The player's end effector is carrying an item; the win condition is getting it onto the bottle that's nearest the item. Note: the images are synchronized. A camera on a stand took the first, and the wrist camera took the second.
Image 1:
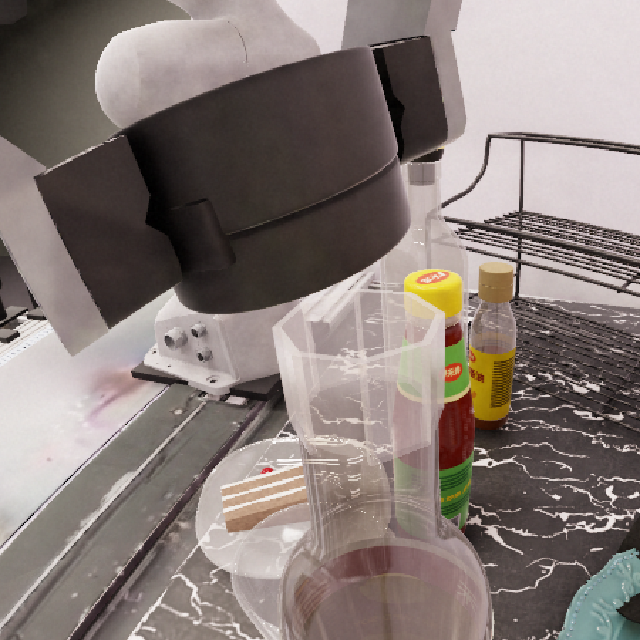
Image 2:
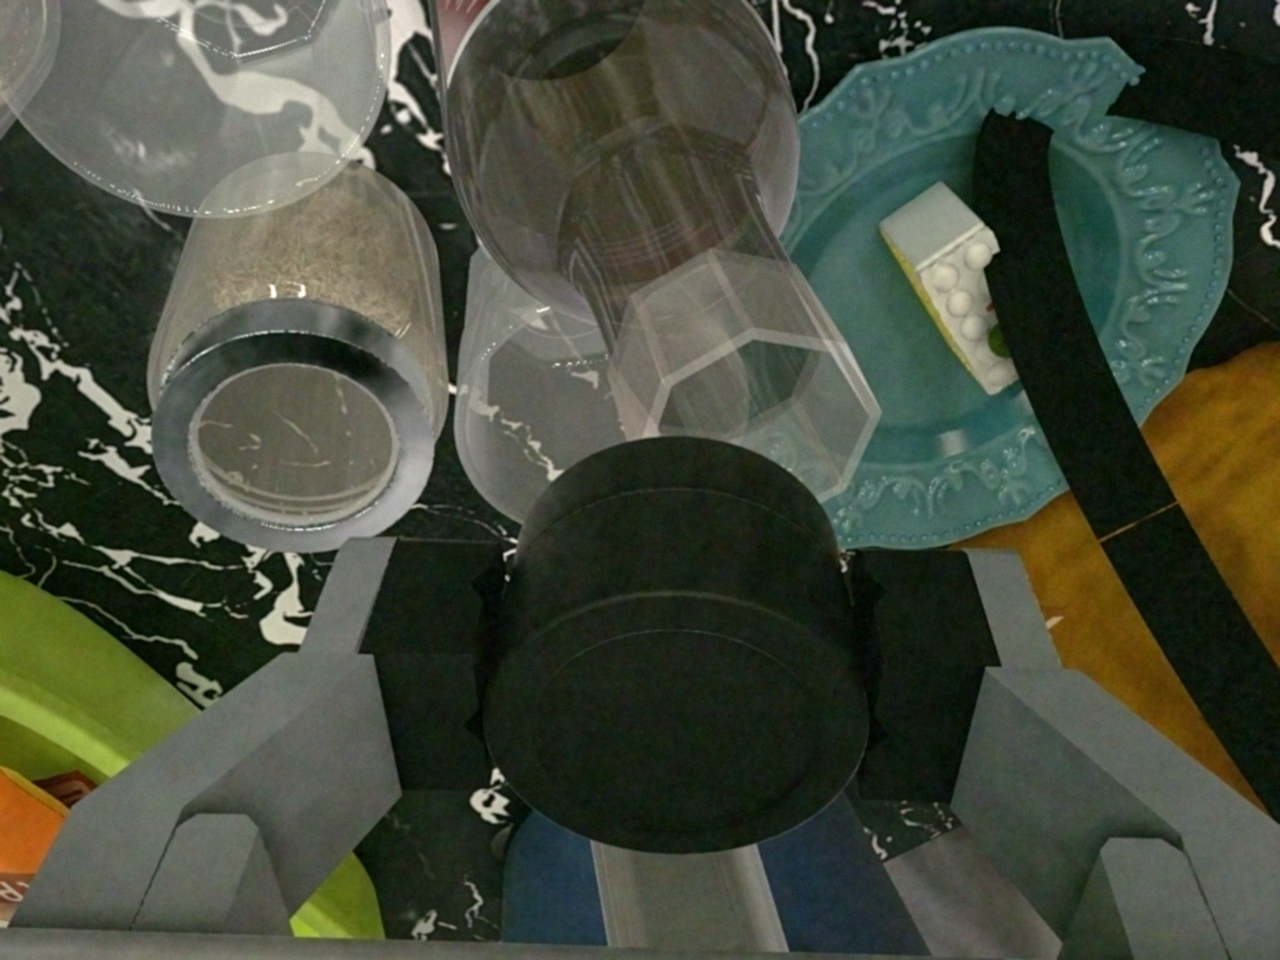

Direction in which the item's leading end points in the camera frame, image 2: [0.04, -0.57, 0.82]
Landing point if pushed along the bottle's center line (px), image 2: [647, 472]
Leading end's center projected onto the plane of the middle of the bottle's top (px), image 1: [306, 355]
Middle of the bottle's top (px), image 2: [758, 437]
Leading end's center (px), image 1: [291, 247]
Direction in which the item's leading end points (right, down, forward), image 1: [0.24, 0.79, 0.57]

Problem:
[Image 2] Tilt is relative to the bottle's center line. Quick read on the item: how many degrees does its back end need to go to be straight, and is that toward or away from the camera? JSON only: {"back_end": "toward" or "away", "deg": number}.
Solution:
{"back_end": "away", "deg": 6.1}
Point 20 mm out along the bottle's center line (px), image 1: [348, 202]
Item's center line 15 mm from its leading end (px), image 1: [255, 142]

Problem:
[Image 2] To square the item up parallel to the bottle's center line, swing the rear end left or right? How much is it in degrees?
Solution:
10.9 degrees right

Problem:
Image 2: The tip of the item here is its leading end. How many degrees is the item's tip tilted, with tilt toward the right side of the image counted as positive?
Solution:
10.9°
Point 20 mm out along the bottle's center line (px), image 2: [810, 549]
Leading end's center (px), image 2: [676, 567]
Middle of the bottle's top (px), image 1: [358, 320]
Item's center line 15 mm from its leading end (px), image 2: [675, 671]

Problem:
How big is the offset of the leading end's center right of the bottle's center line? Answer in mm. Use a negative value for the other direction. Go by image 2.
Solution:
-13

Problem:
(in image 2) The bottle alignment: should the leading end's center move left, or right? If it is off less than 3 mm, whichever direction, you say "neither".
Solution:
Right
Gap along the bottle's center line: 17 mm

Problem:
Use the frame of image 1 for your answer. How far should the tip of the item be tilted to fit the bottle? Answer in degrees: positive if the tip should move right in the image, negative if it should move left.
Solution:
-11.3°

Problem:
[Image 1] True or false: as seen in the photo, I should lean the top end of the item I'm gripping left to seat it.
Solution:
False

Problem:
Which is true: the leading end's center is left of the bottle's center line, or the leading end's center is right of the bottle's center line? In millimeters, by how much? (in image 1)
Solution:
9 mm left
